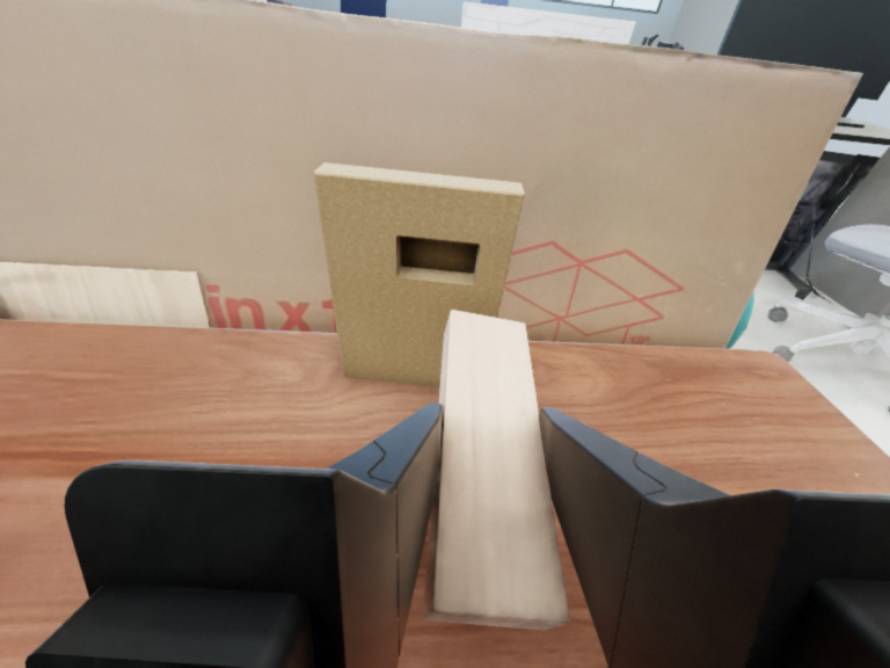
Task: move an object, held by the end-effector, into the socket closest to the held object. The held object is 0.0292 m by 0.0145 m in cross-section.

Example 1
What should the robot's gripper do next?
Swing the object's tail end 6° closer to the camera, pivoting on its leading end. Turn it 7° counterclockwise, as seen from its tail end. Move the object 20.5 mm left and 12.4 mm closer to the camera. Then guide it straight in.

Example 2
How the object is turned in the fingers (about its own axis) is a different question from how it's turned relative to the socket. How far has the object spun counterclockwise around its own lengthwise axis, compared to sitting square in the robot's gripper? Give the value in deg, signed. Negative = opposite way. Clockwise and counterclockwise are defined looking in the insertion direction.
-12

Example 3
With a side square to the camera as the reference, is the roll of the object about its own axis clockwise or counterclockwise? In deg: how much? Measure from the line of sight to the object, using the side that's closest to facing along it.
17° clockwise
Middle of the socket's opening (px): (436, 261)
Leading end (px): (483, 328)
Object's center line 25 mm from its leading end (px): (485, 380)
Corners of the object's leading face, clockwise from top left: (450, 308), (526, 322), (513, 347), (443, 334)
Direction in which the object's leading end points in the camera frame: [0.05, -0.71, 0.70]
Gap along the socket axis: 28.7 mm
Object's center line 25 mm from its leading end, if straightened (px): (485, 375)
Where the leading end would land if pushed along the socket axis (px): (482, 288)
